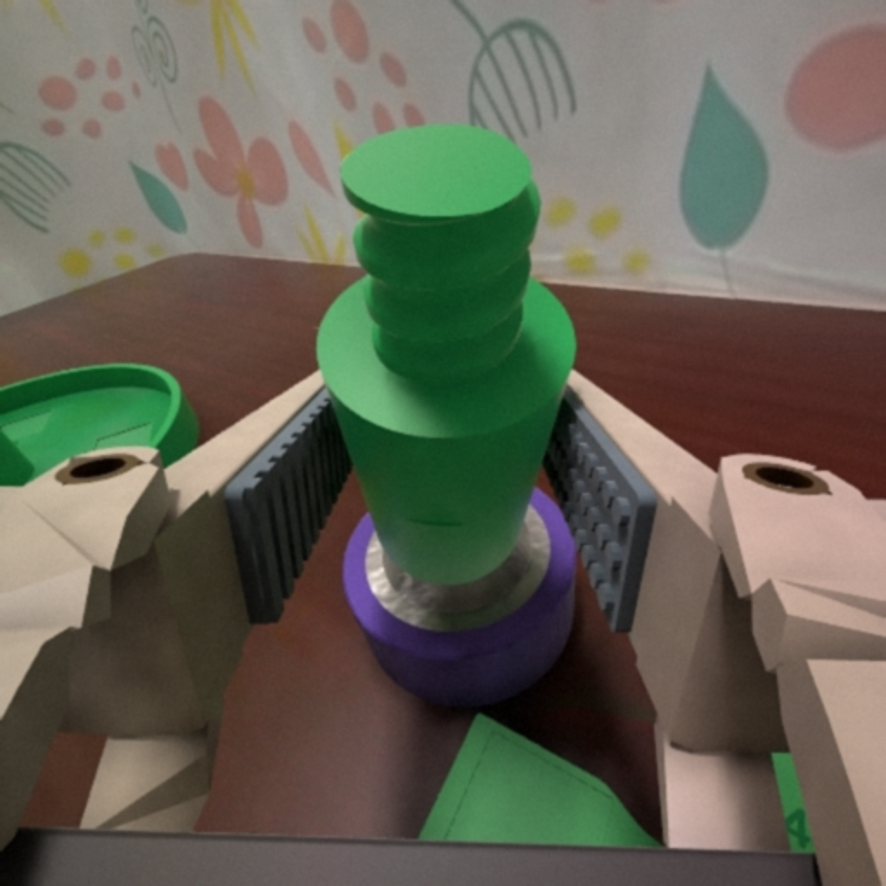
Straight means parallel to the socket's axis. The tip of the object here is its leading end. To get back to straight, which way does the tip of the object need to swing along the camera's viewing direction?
Toward the camera
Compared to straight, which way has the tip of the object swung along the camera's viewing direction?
Away from the camera
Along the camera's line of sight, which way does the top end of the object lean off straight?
Toward the camera
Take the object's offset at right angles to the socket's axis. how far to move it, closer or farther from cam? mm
closer, 3.2 mm
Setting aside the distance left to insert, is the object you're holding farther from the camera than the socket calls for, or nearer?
Farther
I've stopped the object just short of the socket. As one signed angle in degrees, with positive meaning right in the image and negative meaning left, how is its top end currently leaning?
5°
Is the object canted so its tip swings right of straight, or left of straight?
Left
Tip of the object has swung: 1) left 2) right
1
